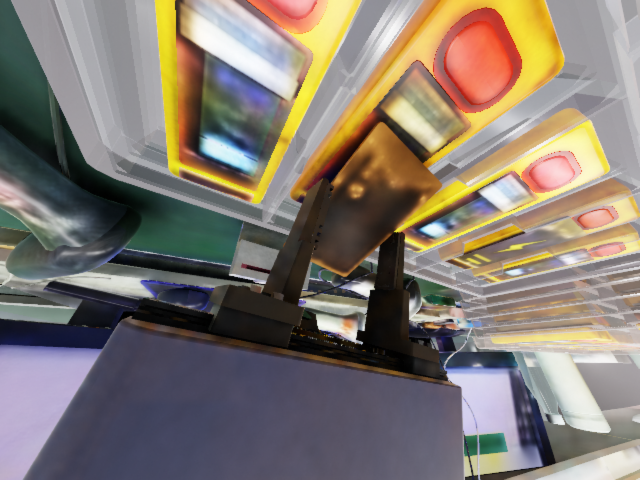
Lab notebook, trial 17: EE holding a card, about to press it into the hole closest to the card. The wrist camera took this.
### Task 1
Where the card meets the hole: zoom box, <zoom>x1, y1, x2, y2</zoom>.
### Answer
<zoom>130, 100, 510, 480</zoom>
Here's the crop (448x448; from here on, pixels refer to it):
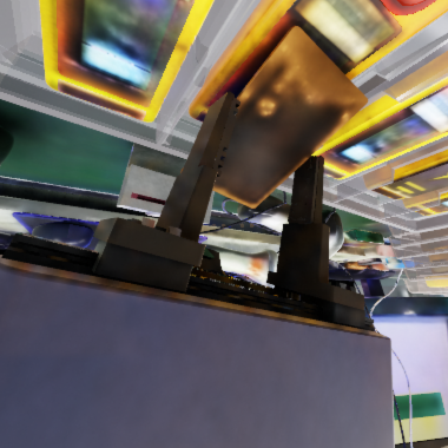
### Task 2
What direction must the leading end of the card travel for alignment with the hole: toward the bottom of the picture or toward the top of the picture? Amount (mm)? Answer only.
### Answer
0.6 mm down
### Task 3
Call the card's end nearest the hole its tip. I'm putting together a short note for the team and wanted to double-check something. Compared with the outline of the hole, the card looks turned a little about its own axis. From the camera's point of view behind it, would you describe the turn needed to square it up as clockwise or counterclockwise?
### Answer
Counterclockwise
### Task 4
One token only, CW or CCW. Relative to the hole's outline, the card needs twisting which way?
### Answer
CCW
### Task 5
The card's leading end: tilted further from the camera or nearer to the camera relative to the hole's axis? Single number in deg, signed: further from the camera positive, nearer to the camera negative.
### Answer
-21.3
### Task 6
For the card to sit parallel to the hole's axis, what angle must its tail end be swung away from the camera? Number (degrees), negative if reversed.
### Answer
-21.3
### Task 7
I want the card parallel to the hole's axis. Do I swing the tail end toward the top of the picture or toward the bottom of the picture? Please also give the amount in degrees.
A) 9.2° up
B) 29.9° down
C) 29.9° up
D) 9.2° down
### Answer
B
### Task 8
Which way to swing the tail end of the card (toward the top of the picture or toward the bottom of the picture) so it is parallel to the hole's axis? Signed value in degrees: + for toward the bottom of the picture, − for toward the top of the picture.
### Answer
29.9
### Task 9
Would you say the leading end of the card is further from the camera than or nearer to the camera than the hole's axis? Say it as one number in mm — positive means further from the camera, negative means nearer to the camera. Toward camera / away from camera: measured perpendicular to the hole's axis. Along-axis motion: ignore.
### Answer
0.5
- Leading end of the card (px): (219, 192)
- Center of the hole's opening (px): (169, 204)
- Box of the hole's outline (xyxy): [136, 194, 197, 212]
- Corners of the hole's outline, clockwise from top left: (137, 194), (197, 208), (197, 212), (136, 198)
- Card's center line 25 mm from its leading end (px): (246, 163)
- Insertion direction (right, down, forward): [-0.55, 0.21, 0.81]
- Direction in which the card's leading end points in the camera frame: [-0.60, 0.69, 0.42]
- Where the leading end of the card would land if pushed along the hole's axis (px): (169, 203)
